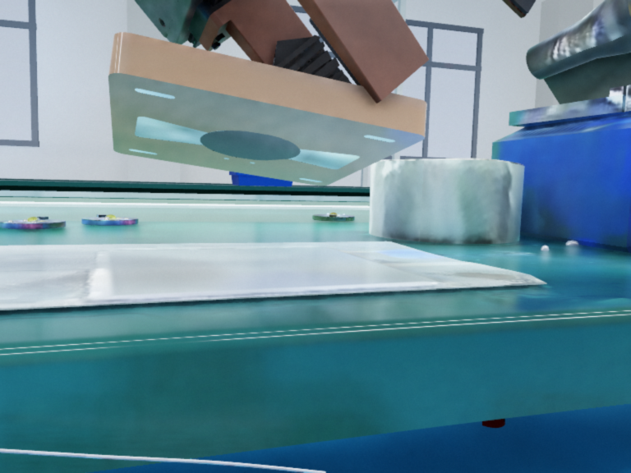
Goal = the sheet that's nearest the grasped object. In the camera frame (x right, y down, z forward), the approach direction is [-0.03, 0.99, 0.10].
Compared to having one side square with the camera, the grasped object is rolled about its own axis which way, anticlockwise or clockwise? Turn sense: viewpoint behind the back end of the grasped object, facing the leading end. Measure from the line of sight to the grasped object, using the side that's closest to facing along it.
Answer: anticlockwise

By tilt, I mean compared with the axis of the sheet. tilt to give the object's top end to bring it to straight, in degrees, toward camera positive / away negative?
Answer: +12°

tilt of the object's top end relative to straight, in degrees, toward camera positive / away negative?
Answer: -12°

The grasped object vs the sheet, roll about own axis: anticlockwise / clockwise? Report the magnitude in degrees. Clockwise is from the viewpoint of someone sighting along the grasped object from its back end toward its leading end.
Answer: clockwise, 1°

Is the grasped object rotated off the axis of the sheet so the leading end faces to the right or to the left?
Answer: left

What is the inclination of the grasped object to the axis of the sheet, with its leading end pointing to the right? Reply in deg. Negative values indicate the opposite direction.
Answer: -5

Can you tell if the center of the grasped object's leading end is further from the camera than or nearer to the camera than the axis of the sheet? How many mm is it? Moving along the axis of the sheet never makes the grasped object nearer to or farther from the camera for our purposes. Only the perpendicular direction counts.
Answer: Can't tell exactly from this view: somewhere between 7.0 mm nearer and 5.0 mm further. A closer look or another angle would help.

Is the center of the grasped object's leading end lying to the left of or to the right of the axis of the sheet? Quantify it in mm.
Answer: right, 5.8 mm

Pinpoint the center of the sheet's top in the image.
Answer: (233, 260)

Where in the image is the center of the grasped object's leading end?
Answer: (249, 145)

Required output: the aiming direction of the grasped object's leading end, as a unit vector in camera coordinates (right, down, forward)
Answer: [-0.08, 0.99, -0.13]

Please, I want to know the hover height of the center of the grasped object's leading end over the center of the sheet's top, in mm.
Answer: 48.3 mm

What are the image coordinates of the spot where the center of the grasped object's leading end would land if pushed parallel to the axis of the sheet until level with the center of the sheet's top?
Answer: (247, 261)
